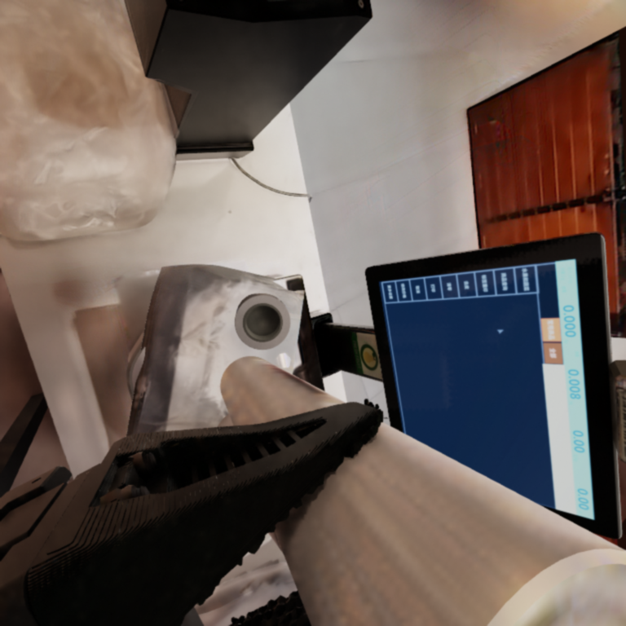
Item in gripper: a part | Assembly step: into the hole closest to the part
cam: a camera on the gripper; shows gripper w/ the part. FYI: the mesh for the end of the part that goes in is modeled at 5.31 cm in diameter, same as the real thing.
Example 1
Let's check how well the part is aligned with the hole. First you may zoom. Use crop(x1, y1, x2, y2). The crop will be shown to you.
crop(100, 270, 410, 580)
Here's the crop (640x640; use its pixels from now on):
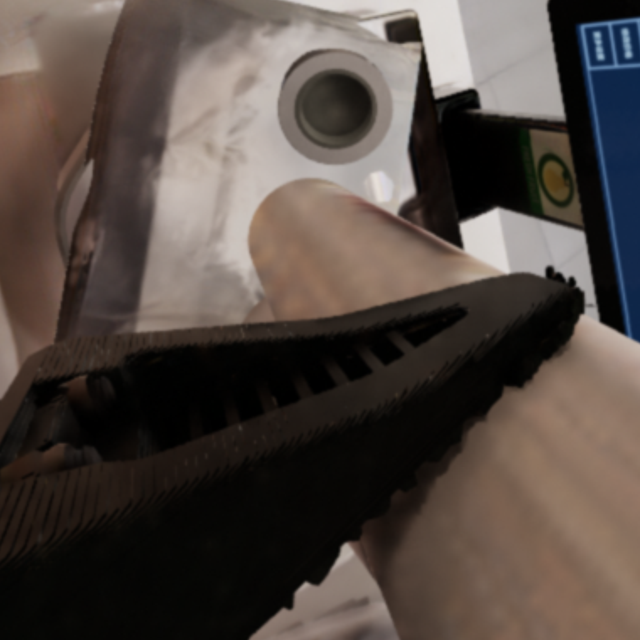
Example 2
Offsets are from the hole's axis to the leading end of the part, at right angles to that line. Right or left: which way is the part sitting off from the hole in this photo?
left
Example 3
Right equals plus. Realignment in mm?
13.7 mm
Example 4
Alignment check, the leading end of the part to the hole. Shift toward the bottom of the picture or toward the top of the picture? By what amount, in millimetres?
up, 22.4 mm
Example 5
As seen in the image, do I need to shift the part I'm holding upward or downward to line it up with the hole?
upward
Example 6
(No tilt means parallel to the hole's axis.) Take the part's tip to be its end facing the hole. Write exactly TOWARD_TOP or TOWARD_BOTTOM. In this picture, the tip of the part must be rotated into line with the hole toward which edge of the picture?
TOWARD_TOP
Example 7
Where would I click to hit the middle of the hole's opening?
(336, 109)
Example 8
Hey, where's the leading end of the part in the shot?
(307, 234)
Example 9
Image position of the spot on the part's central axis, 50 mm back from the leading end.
(326, 256)
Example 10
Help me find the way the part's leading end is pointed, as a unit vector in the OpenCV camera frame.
[-0.33, 0.02, 0.94]
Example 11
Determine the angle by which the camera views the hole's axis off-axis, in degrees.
9 deg
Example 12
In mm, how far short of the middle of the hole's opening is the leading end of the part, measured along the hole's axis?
Can't tell exactly when looking along the axis: about 206 to 262 mm. A look from the side would settle it.
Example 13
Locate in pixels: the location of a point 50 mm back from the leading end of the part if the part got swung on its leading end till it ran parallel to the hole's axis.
(302, 276)
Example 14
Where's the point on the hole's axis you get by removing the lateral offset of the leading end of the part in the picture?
(336, 186)
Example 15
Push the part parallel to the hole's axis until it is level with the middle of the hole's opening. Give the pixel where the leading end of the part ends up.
(318, 138)
